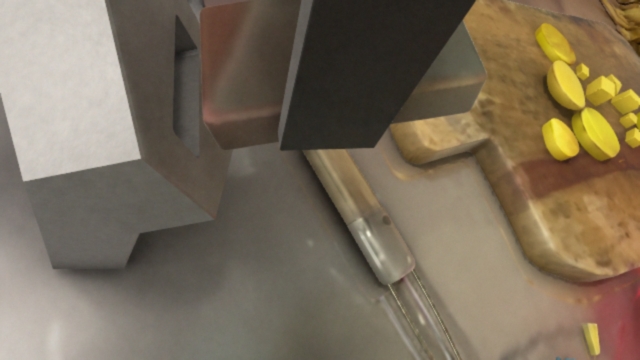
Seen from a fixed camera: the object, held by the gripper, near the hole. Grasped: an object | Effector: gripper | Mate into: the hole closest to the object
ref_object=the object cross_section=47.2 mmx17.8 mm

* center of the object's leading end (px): x=207, y=78
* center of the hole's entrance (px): x=187, y=84
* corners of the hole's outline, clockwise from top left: x=175, y=11, x=198, y=50, x=199, y=160, x=172, y=131
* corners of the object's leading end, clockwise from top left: x=197, y=5, x=214, y=44, x=217, y=152, x=199, y=122
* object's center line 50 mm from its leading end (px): x=358, y=54
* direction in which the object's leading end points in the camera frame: [-0.99, 0.15, 0.00]
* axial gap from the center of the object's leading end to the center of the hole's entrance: 7.7 mm
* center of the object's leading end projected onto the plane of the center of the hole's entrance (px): x=185, y=82
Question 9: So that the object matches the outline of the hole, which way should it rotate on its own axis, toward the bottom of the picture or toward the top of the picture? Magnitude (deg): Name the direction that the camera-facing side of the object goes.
0°
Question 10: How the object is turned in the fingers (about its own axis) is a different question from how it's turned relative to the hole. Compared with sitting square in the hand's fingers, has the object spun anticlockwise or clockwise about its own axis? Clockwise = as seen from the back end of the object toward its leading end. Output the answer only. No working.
clockwise
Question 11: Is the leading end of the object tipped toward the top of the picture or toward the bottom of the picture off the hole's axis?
up
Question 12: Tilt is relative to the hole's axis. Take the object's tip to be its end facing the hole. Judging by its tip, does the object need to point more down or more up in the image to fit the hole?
down
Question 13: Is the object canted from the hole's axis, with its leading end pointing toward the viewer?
yes
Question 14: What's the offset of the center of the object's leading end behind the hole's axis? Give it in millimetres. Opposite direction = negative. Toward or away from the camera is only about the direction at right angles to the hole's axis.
-1.4
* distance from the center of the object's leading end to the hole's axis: 1.6 mm
